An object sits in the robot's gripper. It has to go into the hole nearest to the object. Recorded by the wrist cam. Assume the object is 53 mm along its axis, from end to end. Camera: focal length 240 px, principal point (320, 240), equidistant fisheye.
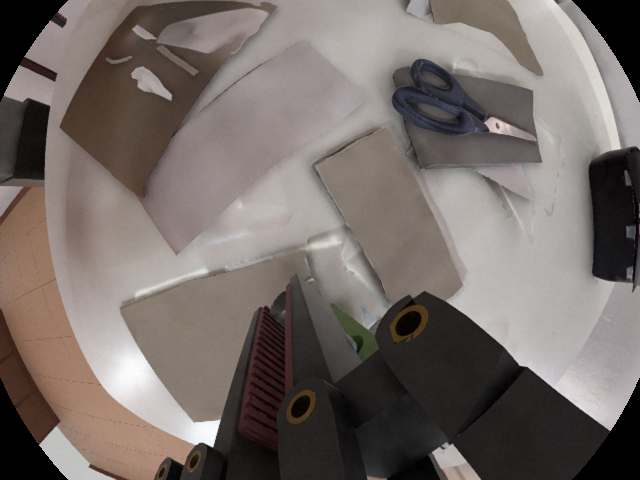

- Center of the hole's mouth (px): (348, 349)
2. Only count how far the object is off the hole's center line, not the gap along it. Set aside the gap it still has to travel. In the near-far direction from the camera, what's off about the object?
It's too near the camera.
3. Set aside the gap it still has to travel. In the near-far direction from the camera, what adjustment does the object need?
Move it farther from the camera.
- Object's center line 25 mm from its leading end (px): (319, 332)
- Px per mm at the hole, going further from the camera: 0.9
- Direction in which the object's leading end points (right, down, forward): [0.62, 0.66, 0.42]
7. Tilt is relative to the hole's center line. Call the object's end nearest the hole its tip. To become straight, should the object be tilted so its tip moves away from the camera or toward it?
It should be tilted so its tip moves toward the camera.
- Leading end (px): (347, 351)
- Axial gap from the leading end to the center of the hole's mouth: 2 mm
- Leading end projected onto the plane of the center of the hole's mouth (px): (349, 353)
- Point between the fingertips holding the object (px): (291, 311)
